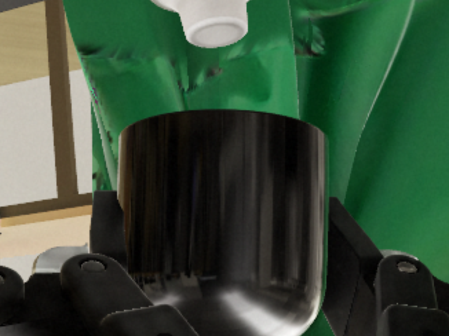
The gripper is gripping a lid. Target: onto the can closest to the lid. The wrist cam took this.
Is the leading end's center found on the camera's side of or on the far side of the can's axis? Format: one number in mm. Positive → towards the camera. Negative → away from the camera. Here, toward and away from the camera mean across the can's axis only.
-14

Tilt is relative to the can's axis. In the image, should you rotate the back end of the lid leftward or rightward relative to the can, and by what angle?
Rightward, 8°

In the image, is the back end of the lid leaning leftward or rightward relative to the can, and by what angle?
Leftward, 8°
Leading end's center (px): (223, 142)
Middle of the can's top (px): (217, 35)
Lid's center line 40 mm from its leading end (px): (219, 301)
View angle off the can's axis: 65 deg
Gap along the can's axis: 23 mm
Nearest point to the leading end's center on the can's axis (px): (231, 124)
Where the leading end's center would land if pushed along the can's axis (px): (211, 59)
